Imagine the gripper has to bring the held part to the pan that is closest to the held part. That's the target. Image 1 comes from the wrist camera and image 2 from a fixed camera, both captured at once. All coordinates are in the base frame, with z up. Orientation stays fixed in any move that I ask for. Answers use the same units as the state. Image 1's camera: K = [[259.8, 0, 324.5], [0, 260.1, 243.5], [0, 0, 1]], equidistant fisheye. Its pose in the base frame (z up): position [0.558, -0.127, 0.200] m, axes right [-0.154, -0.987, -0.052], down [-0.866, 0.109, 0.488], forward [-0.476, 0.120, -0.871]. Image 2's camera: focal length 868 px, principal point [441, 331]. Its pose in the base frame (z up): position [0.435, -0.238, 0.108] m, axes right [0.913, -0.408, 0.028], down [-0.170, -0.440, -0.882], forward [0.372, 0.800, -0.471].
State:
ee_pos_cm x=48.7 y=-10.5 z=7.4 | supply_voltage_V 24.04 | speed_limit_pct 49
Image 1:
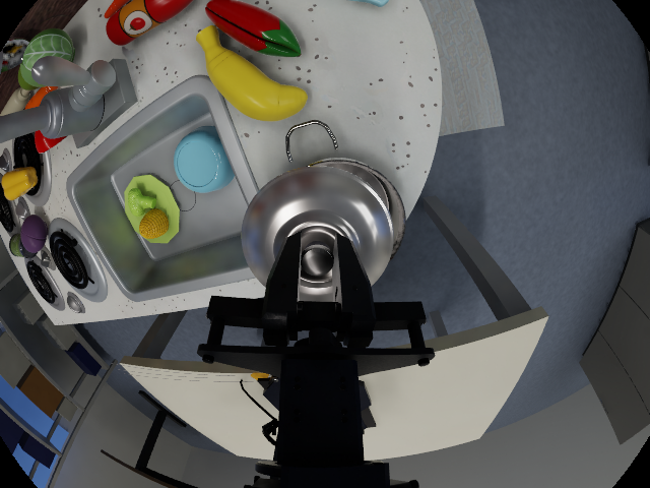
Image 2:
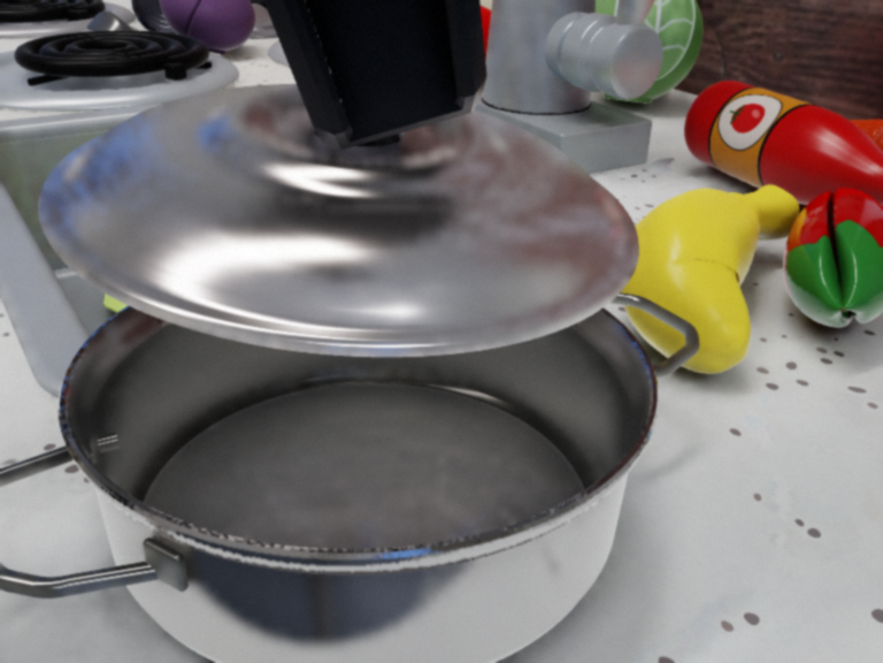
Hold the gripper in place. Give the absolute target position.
x=48.7 y=-10.5 z=7.4

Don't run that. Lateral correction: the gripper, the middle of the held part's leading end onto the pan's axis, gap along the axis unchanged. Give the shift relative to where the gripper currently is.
x=-0.2 y=-1.2 z=0.0
